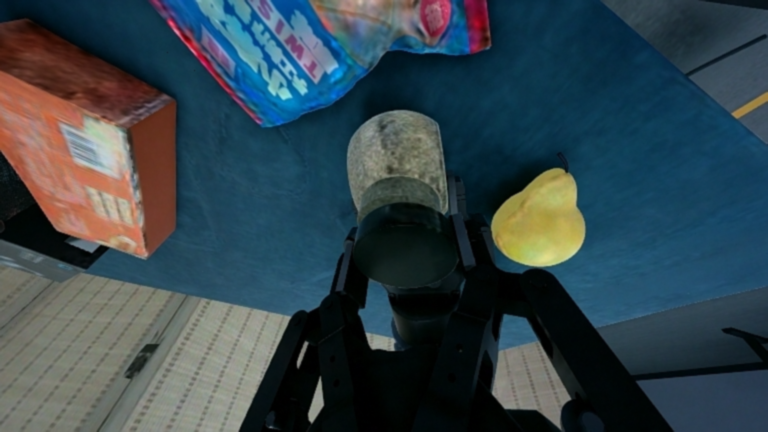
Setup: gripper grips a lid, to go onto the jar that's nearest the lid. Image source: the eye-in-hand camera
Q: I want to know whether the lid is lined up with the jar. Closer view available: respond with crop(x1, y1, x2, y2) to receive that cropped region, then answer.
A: crop(330, 140, 510, 320)
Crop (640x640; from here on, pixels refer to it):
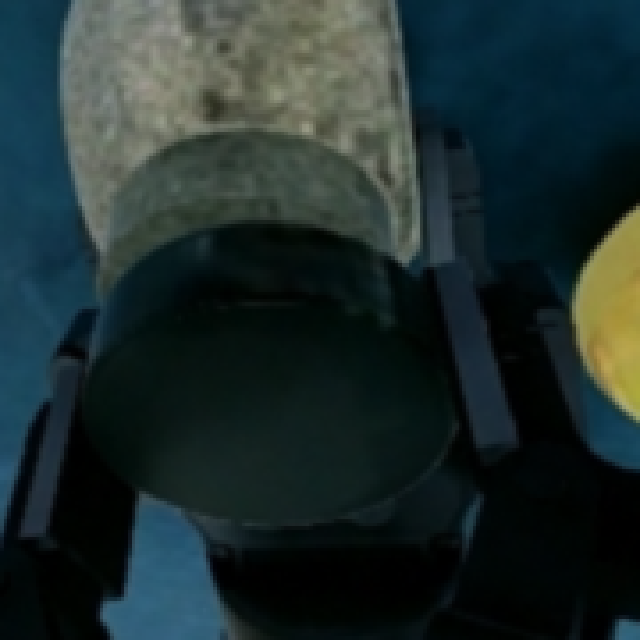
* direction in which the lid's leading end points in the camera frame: [0.07, -0.68, 0.73]
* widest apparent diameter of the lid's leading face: 344 px
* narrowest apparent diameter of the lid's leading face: 233 px
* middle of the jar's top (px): (245, 305)
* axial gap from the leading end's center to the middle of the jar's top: 7 mm
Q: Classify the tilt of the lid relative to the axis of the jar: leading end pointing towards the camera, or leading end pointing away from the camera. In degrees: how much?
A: away, 5 deg
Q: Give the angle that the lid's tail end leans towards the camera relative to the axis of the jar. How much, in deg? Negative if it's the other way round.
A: 5
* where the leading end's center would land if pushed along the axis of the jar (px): (266, 316)
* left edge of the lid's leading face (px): (96, 344)
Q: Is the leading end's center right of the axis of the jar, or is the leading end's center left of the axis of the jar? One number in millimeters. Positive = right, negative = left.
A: 4
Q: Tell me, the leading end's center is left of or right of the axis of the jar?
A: right
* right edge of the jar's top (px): (400, 310)
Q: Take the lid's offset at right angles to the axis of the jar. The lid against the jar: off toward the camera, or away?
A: away
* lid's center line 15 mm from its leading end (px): (265, 417)
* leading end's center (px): (265, 348)
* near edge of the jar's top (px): (247, 193)
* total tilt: 5 deg
